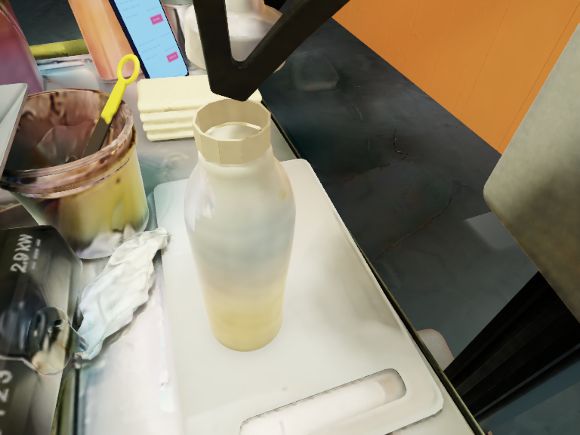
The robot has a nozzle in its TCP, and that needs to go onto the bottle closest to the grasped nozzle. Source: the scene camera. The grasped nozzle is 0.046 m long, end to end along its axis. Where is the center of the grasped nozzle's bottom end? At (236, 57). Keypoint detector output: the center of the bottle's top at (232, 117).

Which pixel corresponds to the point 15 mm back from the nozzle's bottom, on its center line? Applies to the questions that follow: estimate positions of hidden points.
(237, 20)
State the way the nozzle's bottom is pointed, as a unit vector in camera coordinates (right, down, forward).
[-0.13, 0.69, 0.71]
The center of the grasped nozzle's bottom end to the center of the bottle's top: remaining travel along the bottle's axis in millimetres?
30.3 mm
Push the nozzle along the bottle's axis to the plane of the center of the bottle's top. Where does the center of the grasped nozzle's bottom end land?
(240, 117)
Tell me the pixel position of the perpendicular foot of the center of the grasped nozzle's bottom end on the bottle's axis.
(226, 57)
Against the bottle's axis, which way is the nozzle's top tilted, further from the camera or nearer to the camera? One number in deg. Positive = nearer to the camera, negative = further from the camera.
-1.0
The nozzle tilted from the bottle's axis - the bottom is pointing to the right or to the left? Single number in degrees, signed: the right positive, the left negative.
-5.3
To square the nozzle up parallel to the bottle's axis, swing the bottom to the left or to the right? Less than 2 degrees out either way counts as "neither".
right
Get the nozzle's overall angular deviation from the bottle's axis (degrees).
5.4
